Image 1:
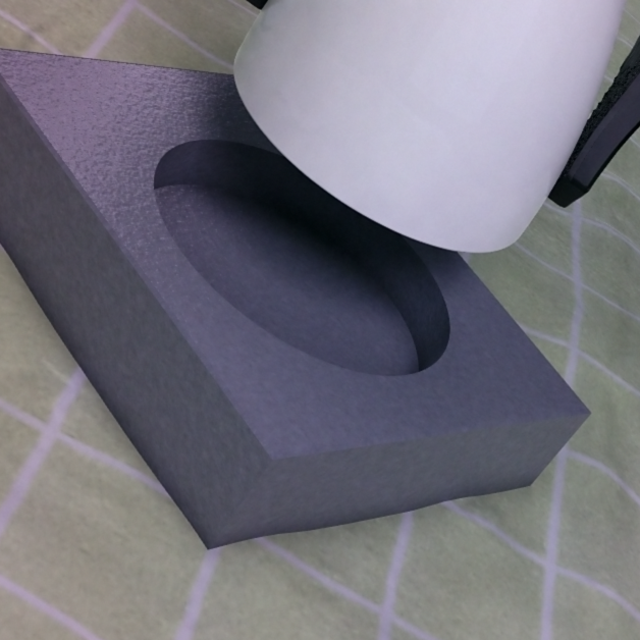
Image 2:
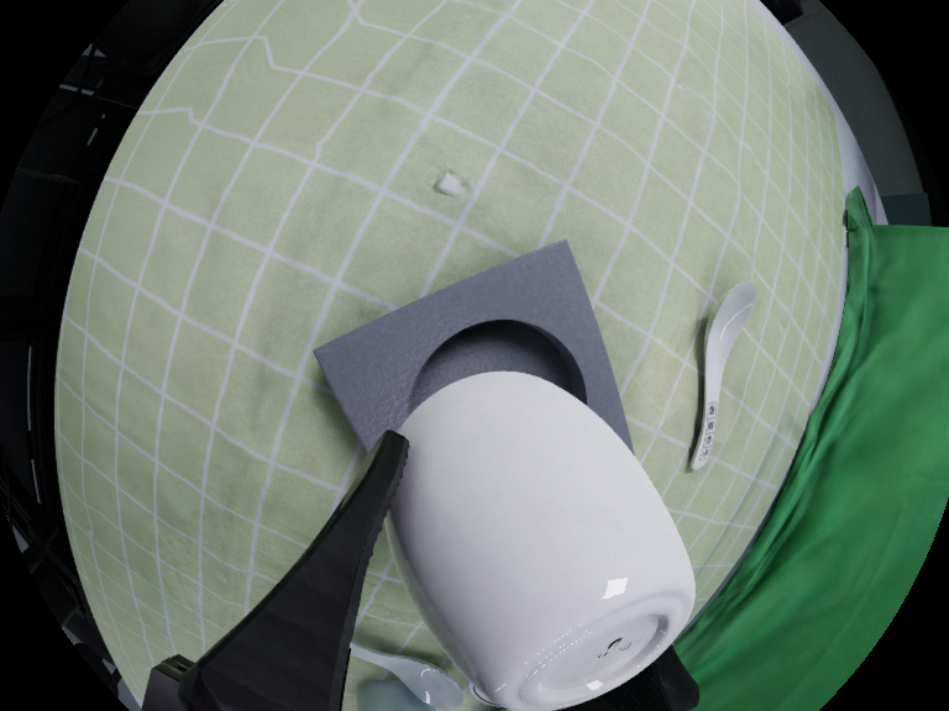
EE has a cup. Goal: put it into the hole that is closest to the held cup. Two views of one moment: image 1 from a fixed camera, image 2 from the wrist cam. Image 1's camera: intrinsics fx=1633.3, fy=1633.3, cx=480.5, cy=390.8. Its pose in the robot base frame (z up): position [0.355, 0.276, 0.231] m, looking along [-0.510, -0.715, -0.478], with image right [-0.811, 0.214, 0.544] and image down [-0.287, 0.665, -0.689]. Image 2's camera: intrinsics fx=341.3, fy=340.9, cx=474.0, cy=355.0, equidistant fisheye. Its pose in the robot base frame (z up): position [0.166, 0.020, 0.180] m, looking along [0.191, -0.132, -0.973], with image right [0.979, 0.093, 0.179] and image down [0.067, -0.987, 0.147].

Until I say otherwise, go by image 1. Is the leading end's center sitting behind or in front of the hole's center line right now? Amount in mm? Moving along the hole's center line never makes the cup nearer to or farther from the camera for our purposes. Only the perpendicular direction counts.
17 mm behind
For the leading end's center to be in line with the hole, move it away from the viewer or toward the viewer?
Toward
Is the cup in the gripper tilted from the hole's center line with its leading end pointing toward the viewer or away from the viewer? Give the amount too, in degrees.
1° away
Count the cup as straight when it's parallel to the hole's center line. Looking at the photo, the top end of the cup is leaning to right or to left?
left
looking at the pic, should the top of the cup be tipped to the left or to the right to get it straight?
right
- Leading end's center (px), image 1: (381,143)
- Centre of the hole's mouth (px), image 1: (306,253)
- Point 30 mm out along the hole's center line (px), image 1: (373,153)
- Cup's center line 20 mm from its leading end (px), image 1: (424,74)
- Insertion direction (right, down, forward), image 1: [-0.54, 0.69, 0.48]
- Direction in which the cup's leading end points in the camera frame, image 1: [-0.52, 0.69, 0.50]
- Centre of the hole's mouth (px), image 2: (504,416)
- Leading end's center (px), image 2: (496,479)
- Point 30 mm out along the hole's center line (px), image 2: (528,444)
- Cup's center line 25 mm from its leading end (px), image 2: (520,520)
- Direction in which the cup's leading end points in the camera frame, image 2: [-0.21, -0.14, 0.97]
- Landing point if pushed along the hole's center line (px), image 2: (481,450)
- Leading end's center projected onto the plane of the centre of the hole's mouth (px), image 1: (326,225)
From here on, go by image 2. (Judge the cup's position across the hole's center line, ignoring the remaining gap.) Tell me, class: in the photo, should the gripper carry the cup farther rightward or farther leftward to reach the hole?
It should carry it farther rightward.
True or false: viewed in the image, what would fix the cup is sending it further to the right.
True
